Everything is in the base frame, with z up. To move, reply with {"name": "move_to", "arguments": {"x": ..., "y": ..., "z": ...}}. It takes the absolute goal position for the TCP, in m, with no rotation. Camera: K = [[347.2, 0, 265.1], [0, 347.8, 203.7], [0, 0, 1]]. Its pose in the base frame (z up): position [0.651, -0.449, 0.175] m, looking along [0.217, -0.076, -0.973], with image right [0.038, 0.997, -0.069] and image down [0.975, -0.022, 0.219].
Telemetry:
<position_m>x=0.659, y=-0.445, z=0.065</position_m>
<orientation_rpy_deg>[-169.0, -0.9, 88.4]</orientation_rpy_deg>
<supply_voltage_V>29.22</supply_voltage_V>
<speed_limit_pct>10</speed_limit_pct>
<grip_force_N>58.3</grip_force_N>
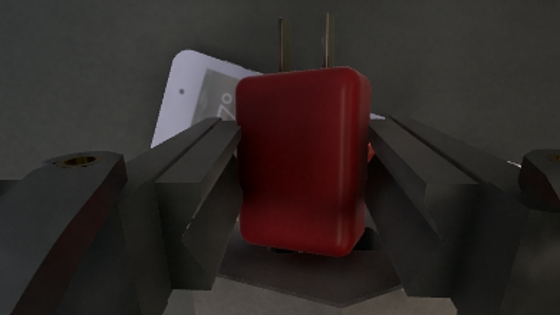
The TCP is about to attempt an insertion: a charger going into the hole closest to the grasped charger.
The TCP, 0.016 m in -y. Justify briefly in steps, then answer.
Now at x=0.659, y=-0.445, z=0.065
Move by x=0.000, y=-0.016, z=0.000
x: 0.659 + 0.000 = 0.659
y: -0.445 - 0.016 = -0.461
z: 0.065 + 0.000 = 0.065
Answer: {"name": "move_to", "arguments": {"x": 0.659, "y": -0.461, "z": 0.065}}
